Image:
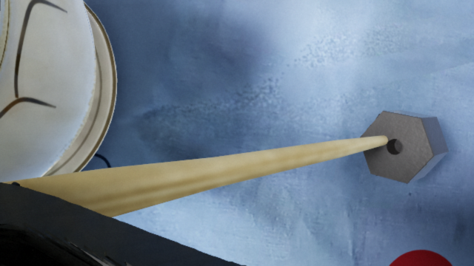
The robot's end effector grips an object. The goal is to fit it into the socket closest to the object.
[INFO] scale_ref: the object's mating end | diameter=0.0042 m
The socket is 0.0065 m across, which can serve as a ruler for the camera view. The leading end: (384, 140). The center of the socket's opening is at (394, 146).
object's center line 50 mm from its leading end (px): (338, 148)
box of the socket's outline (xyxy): [386, 138, 402, 154]
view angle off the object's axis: 17.1°
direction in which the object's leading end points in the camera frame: [0.54, -0.05, 0.84]
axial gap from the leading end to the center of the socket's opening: 0.7 mm
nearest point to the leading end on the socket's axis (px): (394, 147)
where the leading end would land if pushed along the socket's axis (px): (384, 139)

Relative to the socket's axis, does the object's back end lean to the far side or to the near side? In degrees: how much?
near side, 1.9°

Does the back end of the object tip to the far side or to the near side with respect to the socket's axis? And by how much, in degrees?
near side, 1.9°

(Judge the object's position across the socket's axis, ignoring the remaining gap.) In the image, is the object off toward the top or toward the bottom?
Top

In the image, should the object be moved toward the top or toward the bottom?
Bottom

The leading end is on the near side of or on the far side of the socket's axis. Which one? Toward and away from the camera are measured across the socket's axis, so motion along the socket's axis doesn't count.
far side

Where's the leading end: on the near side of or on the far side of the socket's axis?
far side
